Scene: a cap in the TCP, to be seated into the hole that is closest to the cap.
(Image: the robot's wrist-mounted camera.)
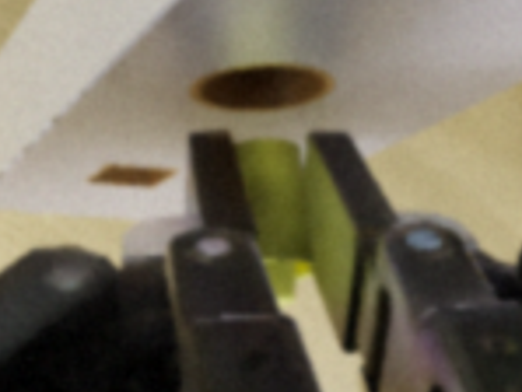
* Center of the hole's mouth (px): (262, 89)
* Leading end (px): (261, 153)
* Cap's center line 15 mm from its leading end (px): (266, 232)
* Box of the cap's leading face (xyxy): [220, 138, 301, 167]
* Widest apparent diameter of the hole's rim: 128 px
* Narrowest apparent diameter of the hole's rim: 42 px
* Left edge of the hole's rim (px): (197, 93)
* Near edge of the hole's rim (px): (260, 66)
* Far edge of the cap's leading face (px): (262, 166)
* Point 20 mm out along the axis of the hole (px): (268, 204)
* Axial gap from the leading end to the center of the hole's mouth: 7.0 mm
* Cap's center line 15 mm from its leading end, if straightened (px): (265, 233)
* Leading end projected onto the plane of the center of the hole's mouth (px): (259, 116)

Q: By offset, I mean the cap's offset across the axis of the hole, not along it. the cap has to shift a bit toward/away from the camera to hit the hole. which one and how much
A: toward, 15.1 mm

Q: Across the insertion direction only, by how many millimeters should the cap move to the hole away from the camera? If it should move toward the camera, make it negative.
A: -15.1 mm

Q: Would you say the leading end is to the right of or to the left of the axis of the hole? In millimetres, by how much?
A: 0.8 mm left

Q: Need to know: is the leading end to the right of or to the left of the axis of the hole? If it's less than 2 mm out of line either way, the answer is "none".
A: none
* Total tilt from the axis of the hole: 5.2 degrees
